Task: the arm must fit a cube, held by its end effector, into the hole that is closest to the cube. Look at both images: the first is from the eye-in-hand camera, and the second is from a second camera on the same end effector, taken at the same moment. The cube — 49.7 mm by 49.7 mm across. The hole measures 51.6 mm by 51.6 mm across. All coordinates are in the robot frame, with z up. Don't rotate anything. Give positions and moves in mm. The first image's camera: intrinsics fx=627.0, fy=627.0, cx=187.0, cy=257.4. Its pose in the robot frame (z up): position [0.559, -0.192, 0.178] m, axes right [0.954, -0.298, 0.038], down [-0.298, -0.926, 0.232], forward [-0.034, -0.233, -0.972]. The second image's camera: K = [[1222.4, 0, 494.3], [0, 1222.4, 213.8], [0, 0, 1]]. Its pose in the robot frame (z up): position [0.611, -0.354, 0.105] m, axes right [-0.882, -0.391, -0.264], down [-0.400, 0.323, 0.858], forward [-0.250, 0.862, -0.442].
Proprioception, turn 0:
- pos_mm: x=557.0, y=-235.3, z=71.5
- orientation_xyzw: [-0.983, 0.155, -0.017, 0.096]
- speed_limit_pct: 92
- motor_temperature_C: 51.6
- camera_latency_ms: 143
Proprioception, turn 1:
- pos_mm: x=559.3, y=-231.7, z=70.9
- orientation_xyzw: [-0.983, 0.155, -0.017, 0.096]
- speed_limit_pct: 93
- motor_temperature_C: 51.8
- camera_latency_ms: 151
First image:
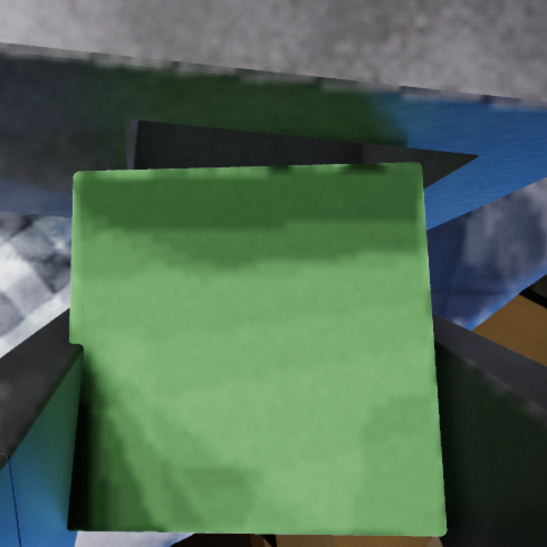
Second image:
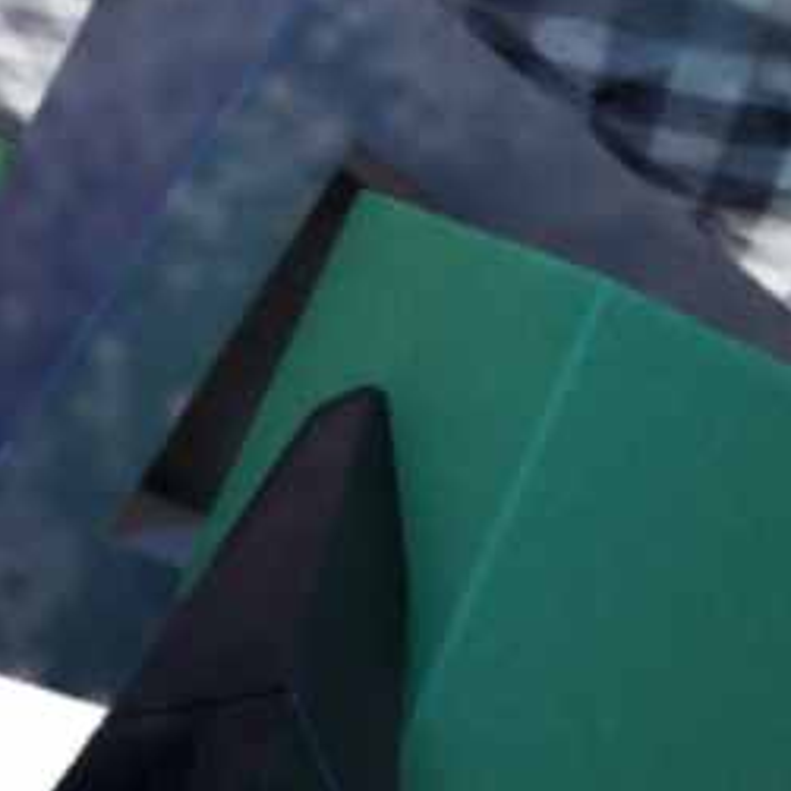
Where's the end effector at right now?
x=559.3, y=-231.7, z=70.9
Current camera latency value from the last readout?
151 ms
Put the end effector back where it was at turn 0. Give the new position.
x=557.0, y=-235.3, z=71.5
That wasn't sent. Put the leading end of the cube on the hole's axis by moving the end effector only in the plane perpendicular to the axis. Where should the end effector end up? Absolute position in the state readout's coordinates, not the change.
x=563.6, y=-233.5, z=71.1
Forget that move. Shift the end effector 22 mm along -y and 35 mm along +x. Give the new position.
x=594.3, y=-253.7, z=70.9
